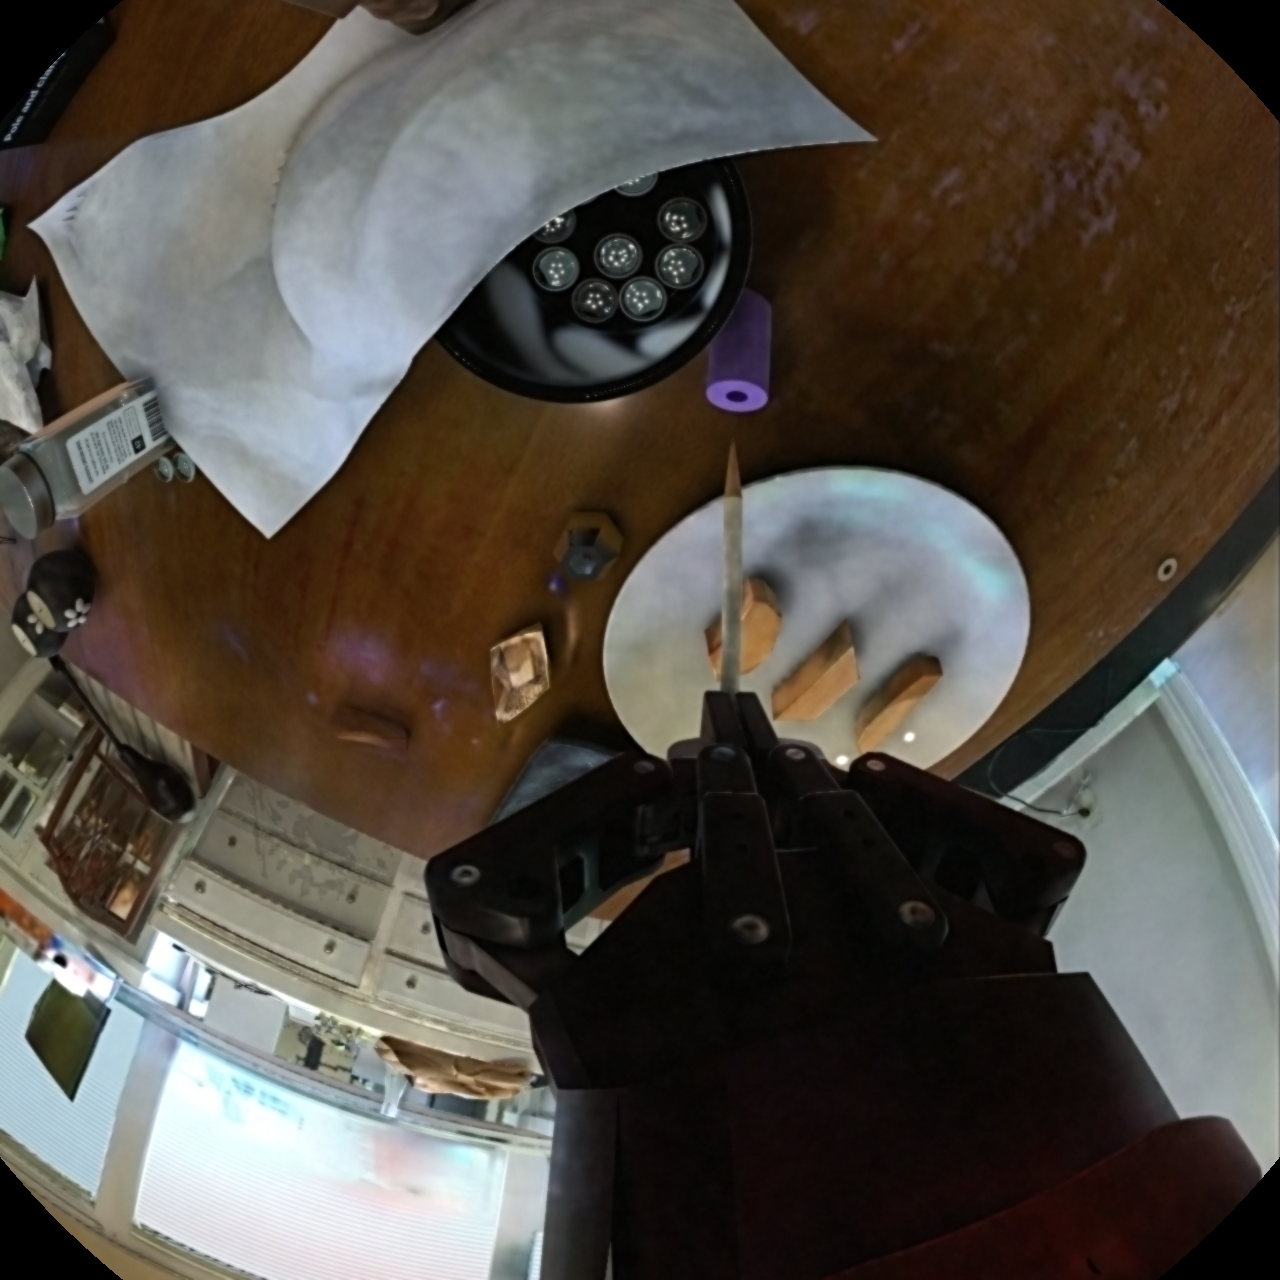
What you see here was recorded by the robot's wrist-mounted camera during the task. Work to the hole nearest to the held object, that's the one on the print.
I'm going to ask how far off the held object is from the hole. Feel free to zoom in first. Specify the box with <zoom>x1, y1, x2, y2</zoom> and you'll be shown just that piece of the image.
<zoom>630, 310, 830, 510</zoom>
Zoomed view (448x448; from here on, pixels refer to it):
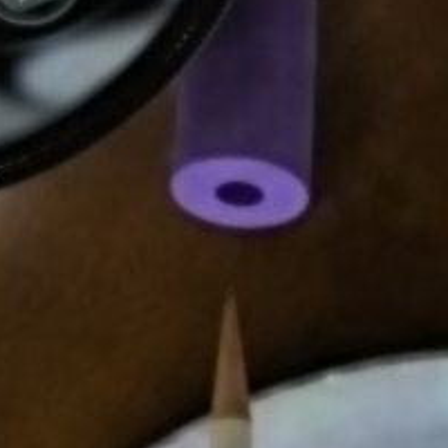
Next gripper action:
Tilt the held object's back end 5° to the left and 3° toward the viewer, pivoting on its leading end. Move the held object 0.12 cm away from the viewer. Then slide it straight in.
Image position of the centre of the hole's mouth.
(239, 194)
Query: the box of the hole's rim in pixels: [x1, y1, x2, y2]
[215, 181, 264, 206]
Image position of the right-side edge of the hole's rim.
(264, 196)
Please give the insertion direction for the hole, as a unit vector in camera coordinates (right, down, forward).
[0.12, -0.99, 0.09]
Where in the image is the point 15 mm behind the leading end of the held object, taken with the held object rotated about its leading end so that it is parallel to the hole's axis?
(222, 382)
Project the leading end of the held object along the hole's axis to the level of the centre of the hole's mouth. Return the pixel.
(237, 189)
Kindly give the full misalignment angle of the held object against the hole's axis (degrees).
6
